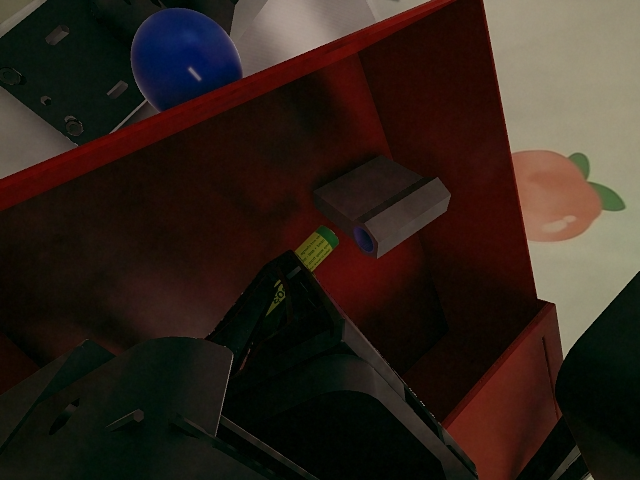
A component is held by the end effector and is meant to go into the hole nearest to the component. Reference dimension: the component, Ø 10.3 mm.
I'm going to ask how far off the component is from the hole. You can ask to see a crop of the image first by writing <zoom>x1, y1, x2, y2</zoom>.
<zoom>270, 170, 380, 280</zoom>
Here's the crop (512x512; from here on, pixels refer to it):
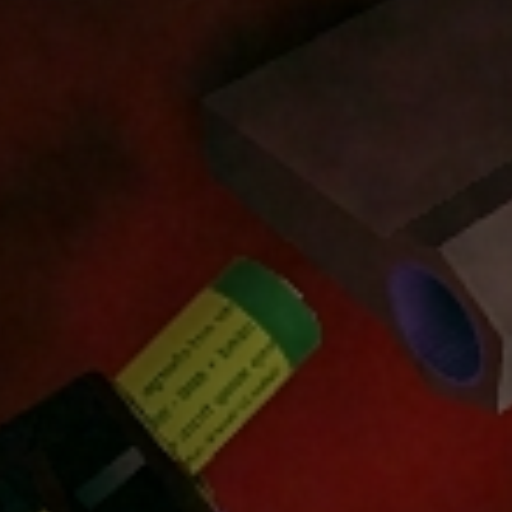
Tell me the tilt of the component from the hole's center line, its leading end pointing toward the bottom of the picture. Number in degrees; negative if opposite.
-13.3
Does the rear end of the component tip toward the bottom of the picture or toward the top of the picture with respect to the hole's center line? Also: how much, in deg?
13.3° down
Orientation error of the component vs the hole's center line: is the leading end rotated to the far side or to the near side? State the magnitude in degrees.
9.3° to the near side
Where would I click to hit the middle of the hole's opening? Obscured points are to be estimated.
(435, 324)
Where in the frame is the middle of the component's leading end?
(289, 289)
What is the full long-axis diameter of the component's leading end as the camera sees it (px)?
118
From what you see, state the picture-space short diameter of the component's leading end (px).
31
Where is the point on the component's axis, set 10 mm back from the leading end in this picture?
(209, 370)
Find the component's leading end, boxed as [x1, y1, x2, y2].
[245, 246, 333, 331]
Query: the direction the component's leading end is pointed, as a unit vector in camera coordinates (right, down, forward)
[0.68, -0.69, 0.22]
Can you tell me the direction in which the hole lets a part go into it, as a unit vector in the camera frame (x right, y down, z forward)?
[0.79, -0.48, 0.37]
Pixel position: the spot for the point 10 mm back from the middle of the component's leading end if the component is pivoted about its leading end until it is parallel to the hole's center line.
(196, 346)
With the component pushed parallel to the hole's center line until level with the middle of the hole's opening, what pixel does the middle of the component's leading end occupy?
(376, 236)
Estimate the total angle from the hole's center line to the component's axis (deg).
16.2
